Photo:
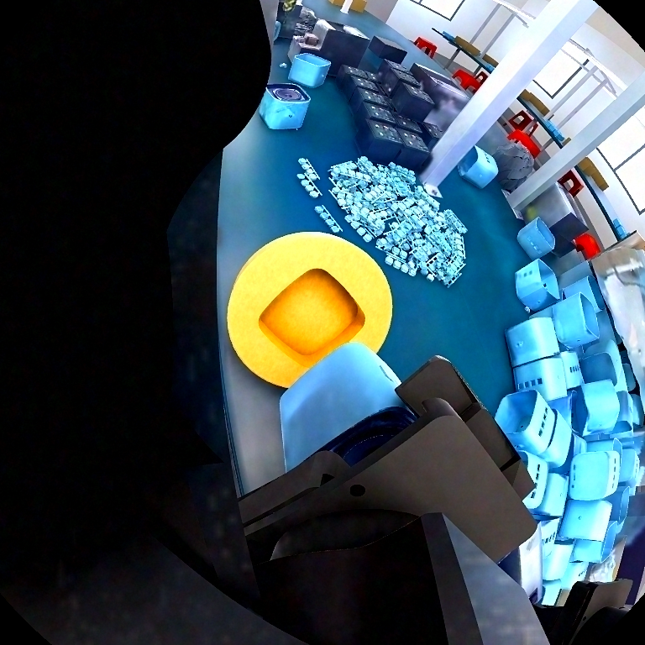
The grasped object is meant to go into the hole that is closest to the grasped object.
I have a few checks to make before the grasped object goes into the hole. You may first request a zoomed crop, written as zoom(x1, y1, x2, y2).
zoom(220, 190, 510, 480)
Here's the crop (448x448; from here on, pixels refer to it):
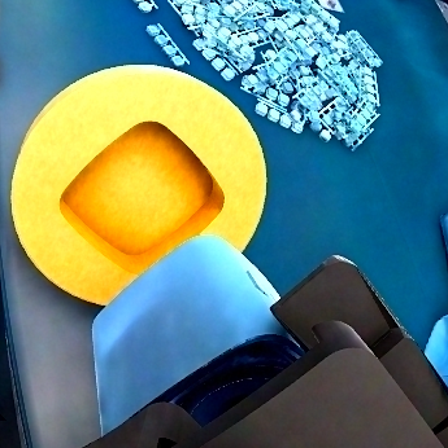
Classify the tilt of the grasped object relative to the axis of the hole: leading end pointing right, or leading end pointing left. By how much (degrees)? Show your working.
Leading end at (193, 322)
50 mm back along its center line: (225, 405)
If it were straight, that would be at (228, 407)
The difference has a component of 2.2 px left
At about 2.78 px/mm, that's 2.2 / 2.78 = 0.8 mm
Its rear end leans asin(0.8 / 50) = 1° that way, so its leading end points right
Answer: 1 degree right
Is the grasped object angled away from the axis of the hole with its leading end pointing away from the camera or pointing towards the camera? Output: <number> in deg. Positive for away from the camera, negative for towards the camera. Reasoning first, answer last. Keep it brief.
If it were straight, the grasped object would be seen about 43° from end-on
It's seen about 41° from end-on
Its rear end leans 43 - 41 = 2° towards the camera, so its leading end points away from the camera
Answer: 2
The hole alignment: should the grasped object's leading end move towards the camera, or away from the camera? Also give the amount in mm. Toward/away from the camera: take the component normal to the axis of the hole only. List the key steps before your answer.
Leading end at (193, 322), hole at (144, 203)
Gap along the axis ≈ 72.7 mm
Pushed straight in, it lands at (160, 242)
Its miss has a component of 42.6 px away from the camera
Scale that way ≈ 1.54 px/mm
Offset = 42.6 / 1.54 = 27.7 mm
Answer: 27.7 mm towards
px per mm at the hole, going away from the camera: 1.6
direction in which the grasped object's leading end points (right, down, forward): [-0.17, -0.39, 0.90]
